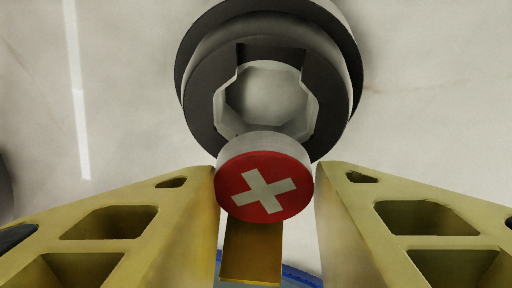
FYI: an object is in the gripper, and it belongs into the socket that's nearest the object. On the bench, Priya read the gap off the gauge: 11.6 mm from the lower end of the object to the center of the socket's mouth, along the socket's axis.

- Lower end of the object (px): x=263, y=167
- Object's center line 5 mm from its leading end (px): x=263, y=182
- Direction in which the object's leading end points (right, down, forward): [0.02, -0.62, 0.78]
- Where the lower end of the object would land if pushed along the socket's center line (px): x=265, y=136

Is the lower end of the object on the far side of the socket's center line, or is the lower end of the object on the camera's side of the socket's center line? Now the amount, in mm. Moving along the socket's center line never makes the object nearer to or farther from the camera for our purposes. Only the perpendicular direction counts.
8.2 mm to the far side

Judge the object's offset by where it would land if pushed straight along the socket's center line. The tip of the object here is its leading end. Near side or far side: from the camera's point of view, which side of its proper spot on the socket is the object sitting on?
Far side

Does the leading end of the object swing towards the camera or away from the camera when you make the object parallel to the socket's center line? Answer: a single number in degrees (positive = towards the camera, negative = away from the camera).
+2

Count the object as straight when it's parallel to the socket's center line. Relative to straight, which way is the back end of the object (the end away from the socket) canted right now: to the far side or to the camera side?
Camera side

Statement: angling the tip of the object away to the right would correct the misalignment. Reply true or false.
true
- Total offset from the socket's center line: 8.2 mm
